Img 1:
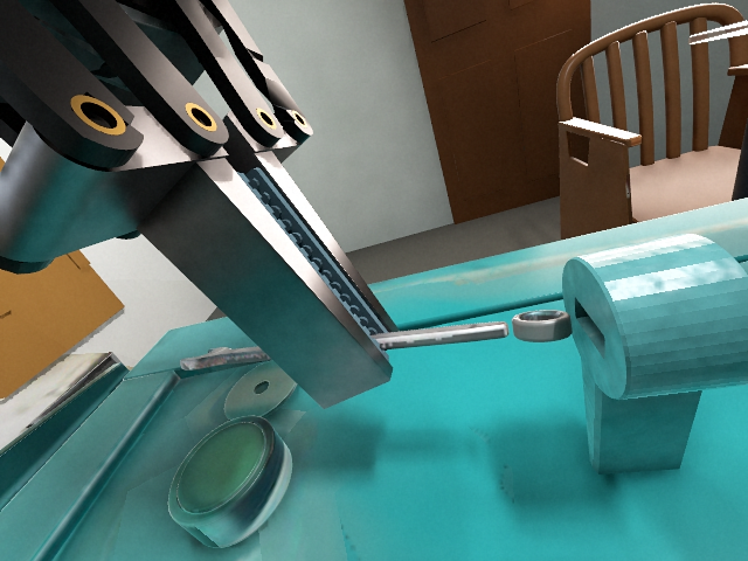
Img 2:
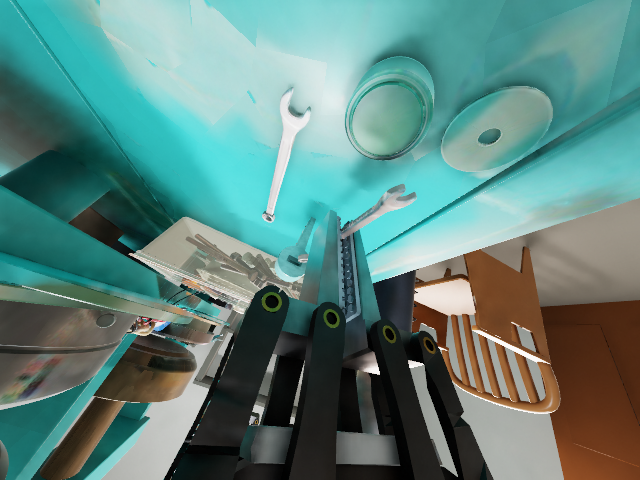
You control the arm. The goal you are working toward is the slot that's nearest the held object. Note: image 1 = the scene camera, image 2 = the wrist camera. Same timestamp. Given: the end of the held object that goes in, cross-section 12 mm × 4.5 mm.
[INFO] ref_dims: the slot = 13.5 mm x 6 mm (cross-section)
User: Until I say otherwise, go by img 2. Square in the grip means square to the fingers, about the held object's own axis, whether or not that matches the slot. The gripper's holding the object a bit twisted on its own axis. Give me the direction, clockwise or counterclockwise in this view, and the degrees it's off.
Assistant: Counterclockwise, 18°
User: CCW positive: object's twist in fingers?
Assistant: +18°
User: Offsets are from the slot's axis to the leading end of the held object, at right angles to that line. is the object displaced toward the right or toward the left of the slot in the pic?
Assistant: toward the right
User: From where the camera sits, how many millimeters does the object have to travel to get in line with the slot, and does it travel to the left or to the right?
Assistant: 6.9 mm, to the left
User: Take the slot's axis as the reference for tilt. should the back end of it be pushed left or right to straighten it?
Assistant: left
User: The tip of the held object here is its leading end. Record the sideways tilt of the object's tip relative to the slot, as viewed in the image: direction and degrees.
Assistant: Left, 4°
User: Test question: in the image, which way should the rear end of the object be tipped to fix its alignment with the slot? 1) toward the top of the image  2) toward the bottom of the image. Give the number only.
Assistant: 1
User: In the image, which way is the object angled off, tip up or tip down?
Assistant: Tip up
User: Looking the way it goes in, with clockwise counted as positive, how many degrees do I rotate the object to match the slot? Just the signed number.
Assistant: +25
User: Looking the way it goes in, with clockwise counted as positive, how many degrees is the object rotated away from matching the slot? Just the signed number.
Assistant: -25
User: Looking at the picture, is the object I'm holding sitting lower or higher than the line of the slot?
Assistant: higher
